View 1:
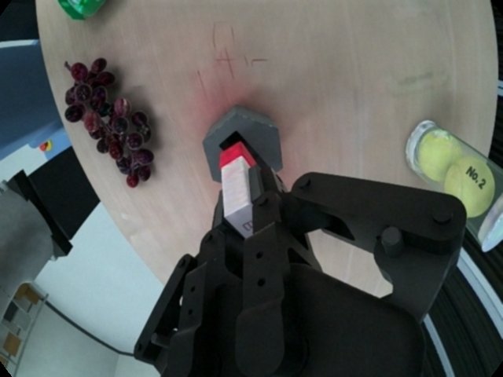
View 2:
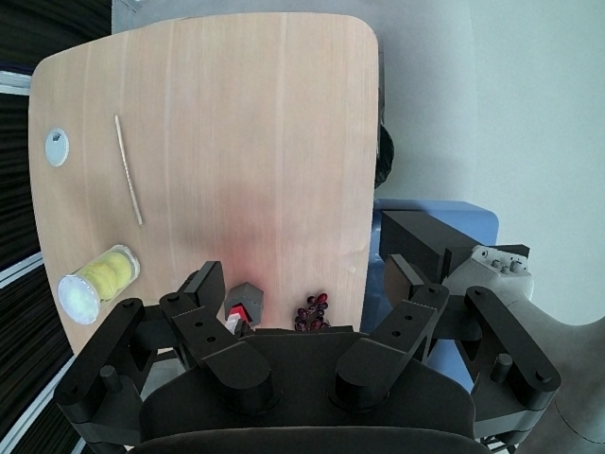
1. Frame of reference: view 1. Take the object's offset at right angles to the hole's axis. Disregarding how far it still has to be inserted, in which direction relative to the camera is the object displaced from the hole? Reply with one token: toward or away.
away

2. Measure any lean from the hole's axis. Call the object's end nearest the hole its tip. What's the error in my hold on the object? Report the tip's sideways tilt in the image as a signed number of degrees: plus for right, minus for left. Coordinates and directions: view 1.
-2.4°

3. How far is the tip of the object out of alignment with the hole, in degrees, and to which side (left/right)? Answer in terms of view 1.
2.4 degrees, left

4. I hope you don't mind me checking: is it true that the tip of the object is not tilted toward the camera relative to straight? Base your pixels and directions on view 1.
No

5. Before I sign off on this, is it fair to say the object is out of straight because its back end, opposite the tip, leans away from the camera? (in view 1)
Yes

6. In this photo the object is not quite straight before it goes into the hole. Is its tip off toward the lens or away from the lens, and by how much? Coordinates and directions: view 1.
Toward the lens, 3.5°

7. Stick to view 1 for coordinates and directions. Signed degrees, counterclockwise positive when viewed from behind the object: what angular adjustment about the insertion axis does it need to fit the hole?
+8.1

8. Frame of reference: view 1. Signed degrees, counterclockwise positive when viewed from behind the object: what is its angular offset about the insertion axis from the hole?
-8.1
